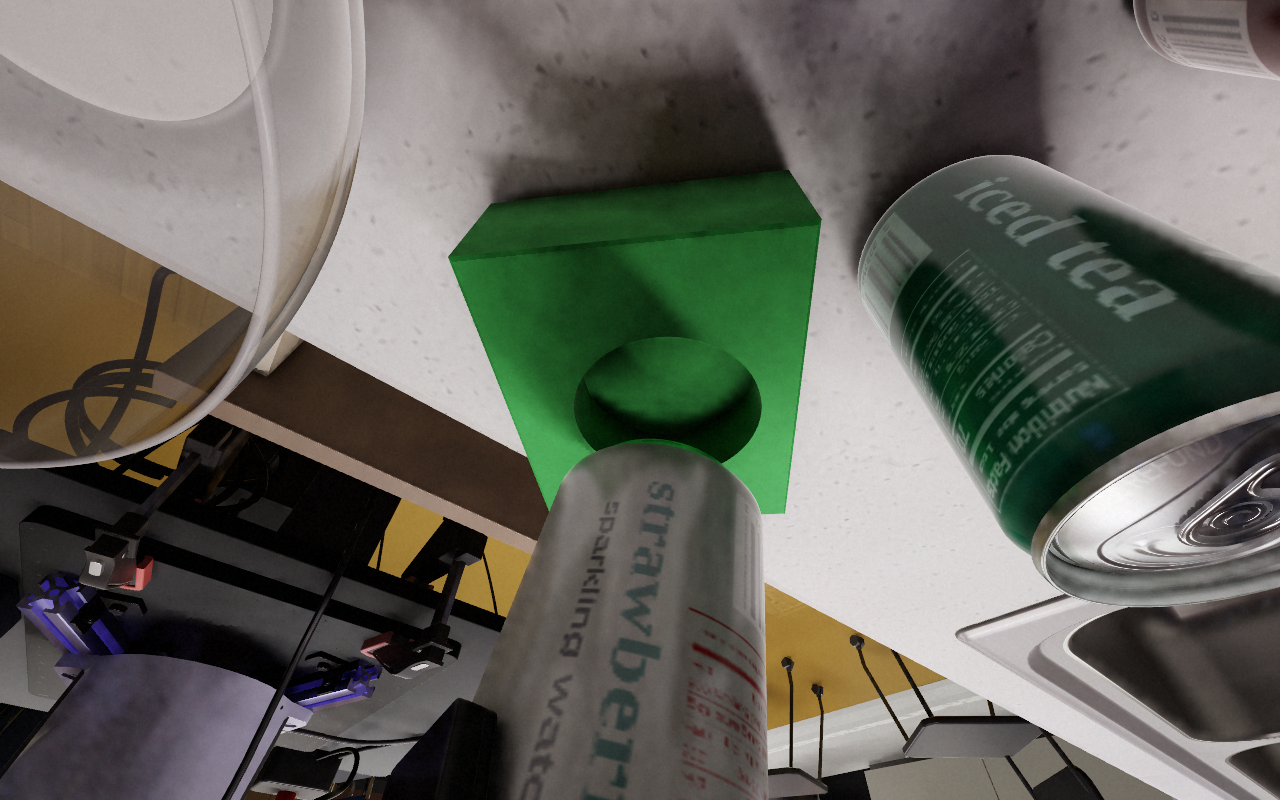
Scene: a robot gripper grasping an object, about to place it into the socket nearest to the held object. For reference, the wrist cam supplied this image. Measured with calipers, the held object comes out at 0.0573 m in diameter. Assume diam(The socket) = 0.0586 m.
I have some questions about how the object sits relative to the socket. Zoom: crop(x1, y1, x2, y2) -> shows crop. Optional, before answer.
crop(290, 40, 1050, 800)
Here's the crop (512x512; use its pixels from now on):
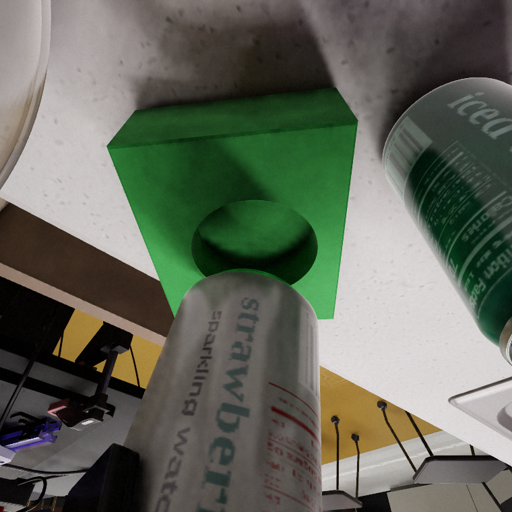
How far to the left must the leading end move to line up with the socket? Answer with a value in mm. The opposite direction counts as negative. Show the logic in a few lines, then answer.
Leading end at (250, 306), socket at (253, 252)
Gap along the axis ≈ 23.4 mm
Pushed straight in, it lands at (250, 268)
Its miss has a component of 3.1 px to the left
Scale that way ≈ 2.09 px/mm
Offset = 3.1 / 2.09 = 1.5 mm
Final answer: -1.5
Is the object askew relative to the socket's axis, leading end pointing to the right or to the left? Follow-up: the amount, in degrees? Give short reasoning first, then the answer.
Leading end at (250, 306)
50 mm back along its center line: (227, 428)
If it were straight, that would be at (249, 433)
The difference has a component of 21.7 px to the left
At about 3.15 px/mm, that's 21.7 / 3.15 = 6.9 mm
Its back end leans asin(6.9 / 50) = 8° that way, so its leading end points to the right
Final answer: Right, 8°
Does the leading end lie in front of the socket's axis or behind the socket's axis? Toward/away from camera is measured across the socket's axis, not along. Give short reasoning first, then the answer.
Leading end at (250, 306), socket at (253, 252)
Gap along the axis ≈ 23.4 mm
Pushed straight in, it lands at (250, 268)
Its miss has a component of 15.6 px away from the viewer
Scale that way ≈ 1.51 px/mm
Offset = 15.6 / 1.51 = 10.3 mm
Final answer: Behind
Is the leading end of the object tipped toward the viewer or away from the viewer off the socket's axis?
Away
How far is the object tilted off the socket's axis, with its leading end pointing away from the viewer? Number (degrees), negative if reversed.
2
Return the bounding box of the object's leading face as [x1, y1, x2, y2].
[198, 267, 305, 339]
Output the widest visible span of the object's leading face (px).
110 px
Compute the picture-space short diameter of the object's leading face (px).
70 px
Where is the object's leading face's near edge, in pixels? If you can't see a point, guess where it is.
(250, 267)
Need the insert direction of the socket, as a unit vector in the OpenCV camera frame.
[0.04, -0.65, 0.76]
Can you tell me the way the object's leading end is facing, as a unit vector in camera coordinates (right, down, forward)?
[0.18, -0.62, 0.76]
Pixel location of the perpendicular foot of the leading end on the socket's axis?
(253, 291)
